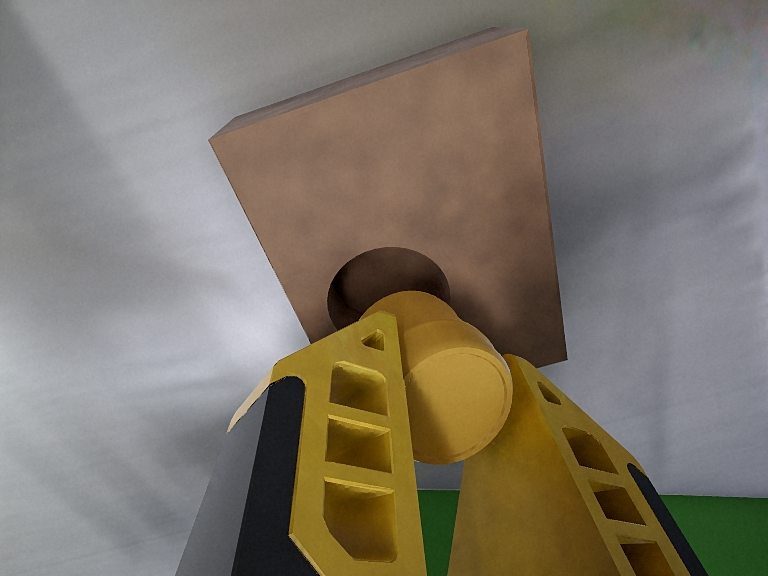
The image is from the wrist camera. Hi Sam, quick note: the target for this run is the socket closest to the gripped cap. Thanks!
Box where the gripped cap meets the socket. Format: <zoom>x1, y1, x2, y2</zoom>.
<zoom>240, 190, 570, 520</zoom>
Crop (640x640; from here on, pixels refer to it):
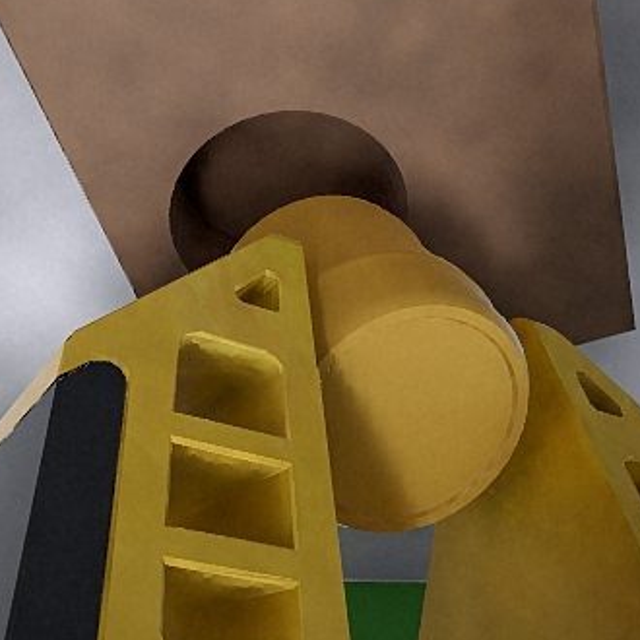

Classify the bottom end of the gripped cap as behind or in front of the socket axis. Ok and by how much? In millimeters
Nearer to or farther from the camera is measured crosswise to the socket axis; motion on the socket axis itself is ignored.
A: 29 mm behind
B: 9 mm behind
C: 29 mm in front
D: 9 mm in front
B

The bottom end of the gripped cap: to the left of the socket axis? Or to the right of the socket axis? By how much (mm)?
right, 3 mm

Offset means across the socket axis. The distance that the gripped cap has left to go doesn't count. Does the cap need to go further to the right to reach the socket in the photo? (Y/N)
N

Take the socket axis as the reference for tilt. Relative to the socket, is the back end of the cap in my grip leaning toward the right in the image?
Yes

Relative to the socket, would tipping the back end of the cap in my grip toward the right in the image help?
No

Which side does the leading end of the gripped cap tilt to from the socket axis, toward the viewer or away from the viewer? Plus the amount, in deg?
away, 11.0°

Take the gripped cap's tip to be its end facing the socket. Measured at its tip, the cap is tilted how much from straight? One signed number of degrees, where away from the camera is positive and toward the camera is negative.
+11.0°

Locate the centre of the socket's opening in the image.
(289, 218)

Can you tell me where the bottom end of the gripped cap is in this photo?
(321, 301)

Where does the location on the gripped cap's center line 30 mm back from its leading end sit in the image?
(399, 405)

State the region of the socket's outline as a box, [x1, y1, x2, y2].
[169, 111, 408, 312]

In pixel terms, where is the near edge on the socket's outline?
(271, 112)

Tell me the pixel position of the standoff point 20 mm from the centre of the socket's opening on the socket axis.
(300, 298)

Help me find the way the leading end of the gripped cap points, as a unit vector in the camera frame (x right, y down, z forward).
[-0.26, -0.30, 0.92]

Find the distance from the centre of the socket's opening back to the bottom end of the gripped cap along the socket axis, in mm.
10 mm

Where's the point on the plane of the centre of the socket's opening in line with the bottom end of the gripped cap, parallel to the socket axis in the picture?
(315, 262)

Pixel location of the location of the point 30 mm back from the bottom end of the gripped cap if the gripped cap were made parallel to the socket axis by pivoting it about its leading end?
(348, 455)
